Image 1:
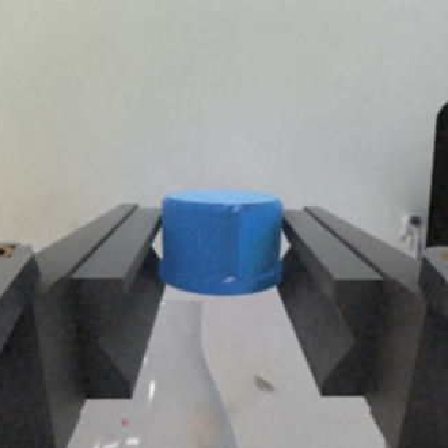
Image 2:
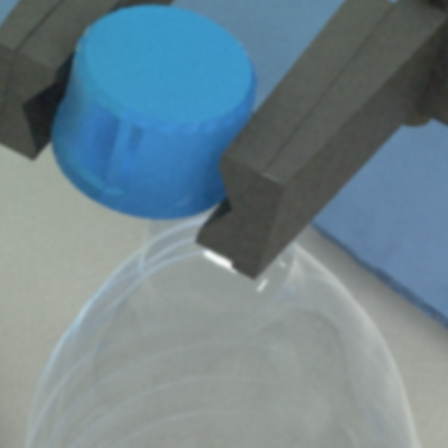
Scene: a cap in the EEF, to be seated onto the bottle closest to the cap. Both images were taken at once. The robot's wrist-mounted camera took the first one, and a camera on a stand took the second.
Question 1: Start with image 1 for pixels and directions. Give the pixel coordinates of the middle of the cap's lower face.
[221, 273]
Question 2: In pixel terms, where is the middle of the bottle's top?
[157, 299]
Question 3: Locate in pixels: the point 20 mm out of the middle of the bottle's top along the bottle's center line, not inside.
[162, 228]
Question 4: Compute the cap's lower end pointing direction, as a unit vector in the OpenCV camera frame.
[-0.03, 0.95, 0.31]
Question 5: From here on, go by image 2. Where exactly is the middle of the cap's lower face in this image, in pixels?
[145, 150]
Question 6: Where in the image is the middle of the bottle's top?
[218, 245]
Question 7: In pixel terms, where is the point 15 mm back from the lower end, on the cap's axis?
[162, 87]
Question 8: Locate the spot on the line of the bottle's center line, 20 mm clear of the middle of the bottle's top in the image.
[217, 186]
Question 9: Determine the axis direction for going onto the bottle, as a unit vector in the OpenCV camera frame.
[-0.04, 0.49, 0.87]
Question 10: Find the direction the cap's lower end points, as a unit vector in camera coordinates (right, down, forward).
[-0.23, 0.69, 0.69]
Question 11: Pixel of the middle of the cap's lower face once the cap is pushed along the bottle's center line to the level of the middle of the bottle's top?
[147, 176]
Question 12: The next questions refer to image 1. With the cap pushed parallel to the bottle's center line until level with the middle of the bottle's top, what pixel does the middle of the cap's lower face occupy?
[218, 305]
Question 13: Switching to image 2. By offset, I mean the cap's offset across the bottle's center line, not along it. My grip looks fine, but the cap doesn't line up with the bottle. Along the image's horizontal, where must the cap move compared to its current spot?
To the right of it.
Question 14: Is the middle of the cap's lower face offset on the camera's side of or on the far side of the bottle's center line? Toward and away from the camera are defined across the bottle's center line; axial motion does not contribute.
far side
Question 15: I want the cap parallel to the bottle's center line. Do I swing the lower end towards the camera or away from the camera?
away
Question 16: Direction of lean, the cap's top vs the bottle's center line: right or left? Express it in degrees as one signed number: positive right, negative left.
12.4
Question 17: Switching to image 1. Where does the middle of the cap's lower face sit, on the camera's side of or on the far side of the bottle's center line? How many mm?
7.2 mm to the camera's side
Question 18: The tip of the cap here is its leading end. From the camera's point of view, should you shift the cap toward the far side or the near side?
The far side
